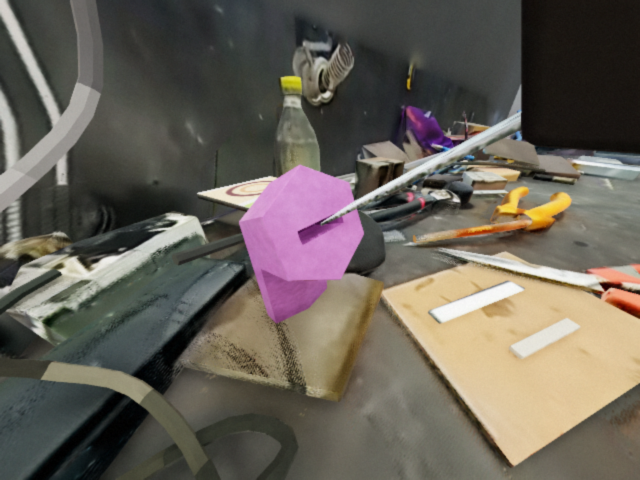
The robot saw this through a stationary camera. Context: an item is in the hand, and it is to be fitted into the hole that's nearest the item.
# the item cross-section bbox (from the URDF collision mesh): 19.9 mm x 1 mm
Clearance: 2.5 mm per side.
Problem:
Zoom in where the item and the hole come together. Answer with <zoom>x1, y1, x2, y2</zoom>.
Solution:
<zoom>230, 0, 540, 310</zoom>
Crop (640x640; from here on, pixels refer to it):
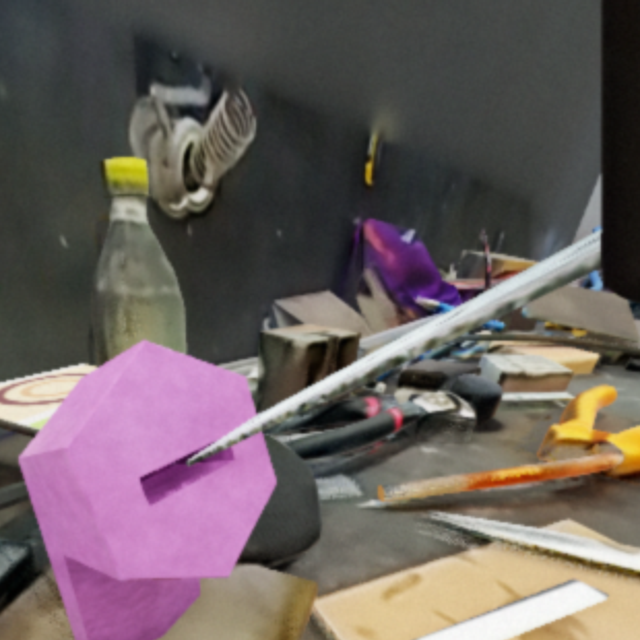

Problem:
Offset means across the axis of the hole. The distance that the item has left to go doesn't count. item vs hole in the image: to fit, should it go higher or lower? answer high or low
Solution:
low

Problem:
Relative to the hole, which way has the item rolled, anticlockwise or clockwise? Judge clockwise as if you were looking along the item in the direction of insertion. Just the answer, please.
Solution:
anticlockwise

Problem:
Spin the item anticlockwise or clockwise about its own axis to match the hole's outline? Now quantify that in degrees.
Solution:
6° clockwise

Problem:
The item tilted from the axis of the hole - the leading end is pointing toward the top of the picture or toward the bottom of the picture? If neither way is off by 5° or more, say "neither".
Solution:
down

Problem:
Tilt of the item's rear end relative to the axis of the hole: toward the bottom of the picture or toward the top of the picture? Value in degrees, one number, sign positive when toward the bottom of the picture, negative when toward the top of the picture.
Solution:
-12

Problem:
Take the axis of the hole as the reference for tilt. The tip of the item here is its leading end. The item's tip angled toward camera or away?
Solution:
away

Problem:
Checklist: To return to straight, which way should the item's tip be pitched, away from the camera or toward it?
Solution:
The tip should be pitched 3° toward the camera.
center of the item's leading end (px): (222, 440)
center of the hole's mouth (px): (191, 468)
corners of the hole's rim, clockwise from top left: (138, 478), (227, 434), (235, 459), (149, 506)
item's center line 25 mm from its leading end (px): (329, 385)
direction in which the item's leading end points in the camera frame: [-0.50, 0.18, 0.85]
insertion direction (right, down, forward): [-0.57, -0.02, 0.82]
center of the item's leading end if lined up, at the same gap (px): (224, 466)
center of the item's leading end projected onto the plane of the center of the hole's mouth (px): (188, 445)
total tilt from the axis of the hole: 13°
